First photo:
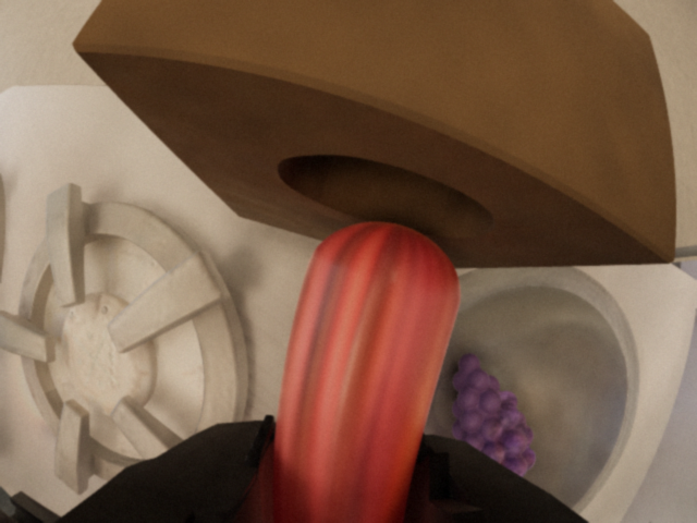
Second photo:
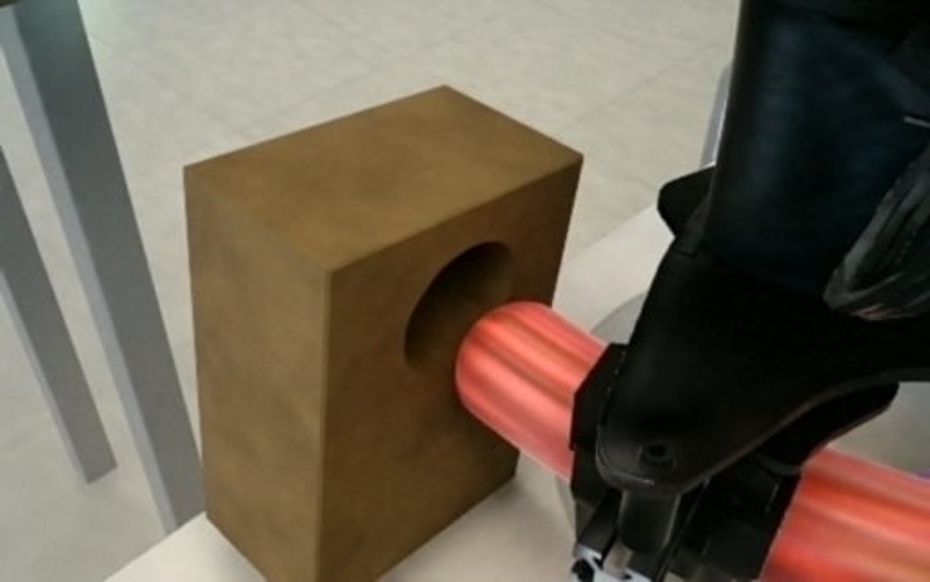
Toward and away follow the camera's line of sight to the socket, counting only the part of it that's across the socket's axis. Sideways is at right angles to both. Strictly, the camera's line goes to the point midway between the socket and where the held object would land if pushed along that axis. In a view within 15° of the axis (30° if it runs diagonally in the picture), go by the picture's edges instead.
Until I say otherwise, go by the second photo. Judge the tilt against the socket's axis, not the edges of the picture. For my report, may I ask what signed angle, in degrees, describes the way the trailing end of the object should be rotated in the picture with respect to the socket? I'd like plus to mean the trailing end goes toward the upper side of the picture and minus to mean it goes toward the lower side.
-10°
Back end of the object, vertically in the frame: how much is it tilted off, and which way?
10°, up
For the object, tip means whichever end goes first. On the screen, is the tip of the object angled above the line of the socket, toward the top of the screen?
No
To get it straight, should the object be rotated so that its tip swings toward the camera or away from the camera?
Away from the camera
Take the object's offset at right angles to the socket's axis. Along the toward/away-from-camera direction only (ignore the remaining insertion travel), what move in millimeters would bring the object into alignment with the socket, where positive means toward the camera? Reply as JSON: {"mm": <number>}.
{"mm": 8.6}
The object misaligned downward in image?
Yes
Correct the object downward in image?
No
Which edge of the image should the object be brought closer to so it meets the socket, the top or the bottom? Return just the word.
top
